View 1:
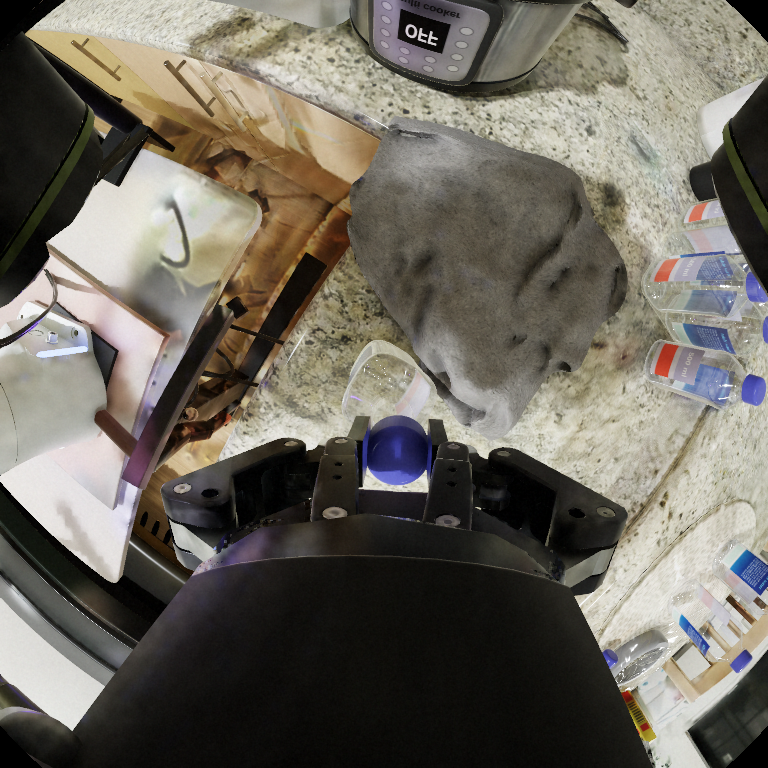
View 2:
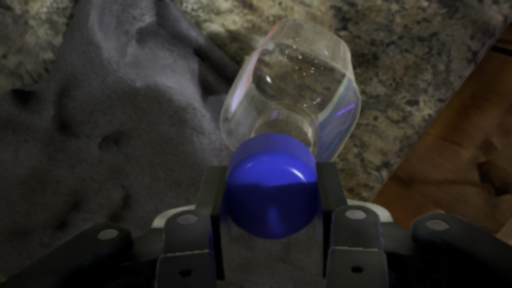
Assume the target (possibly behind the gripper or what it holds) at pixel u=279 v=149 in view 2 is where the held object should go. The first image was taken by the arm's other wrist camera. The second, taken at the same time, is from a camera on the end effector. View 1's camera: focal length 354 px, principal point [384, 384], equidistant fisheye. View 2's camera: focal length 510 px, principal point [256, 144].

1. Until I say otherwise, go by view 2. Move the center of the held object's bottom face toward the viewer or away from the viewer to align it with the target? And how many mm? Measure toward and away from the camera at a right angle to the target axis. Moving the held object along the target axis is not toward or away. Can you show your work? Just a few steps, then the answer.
View 2: leading end at [272, 175], target at [279, 149]
View 1: leading end at [397, 443], target at [393, 422]
Let g be the gap along the axis, d the offset away from view 2's camera, and s the offset to the right in view 2
s ≈ -0.5 mm
In view 2 it looks 9.4 mm out along the axis: 0.36 g + 0.93 d = 9.4
In view 1 it looks 11.3 mm out along the axis: 0.32 g - 0.84 d - 0.43 s = 11.3
Solving: g = 30.3 mm, d = -1.6 mm
=> away, 1.6 mm
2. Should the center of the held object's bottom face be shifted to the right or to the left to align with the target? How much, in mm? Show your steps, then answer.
Leading end at [272, 175], target at [279, 149]
Gap along the axis ≈ 30.4 mm
Pushed straight on, it lands at [279, 145]
Its miss has a component of 1.1 px to the left
Scale that way ≈ 2.51 px/mm
Offset = 1.1 / 2.51 = 0.4 mm
=> right, 0.4 mm
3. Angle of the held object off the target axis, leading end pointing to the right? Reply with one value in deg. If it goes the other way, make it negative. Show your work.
Leading end at [272, 175]
20 mm back along its center line: [271, 201]
If it were straight, that would be at [266, 201]
The difference has a component of 5.2 px to the right
At about 3.28 px/mm, that's 5.2 / 3.28 = 1.6 mm
Its tail end leans asin(1.6 / 20) = 5° that way, so its leading end points to the left
=> -5
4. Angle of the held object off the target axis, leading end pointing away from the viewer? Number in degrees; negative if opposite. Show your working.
If it were straight, the held object would be seen about 24° from end-on
It's seen about 24° from end-on
Its tail end leans 24 - 24 = 0°
=> 0
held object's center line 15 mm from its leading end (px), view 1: [397, 455]
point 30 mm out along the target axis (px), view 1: [397, 440]
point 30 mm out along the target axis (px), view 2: [272, 179]
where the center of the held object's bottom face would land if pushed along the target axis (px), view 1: [393, 425]
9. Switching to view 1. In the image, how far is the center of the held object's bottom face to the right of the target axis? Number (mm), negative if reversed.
-0.3
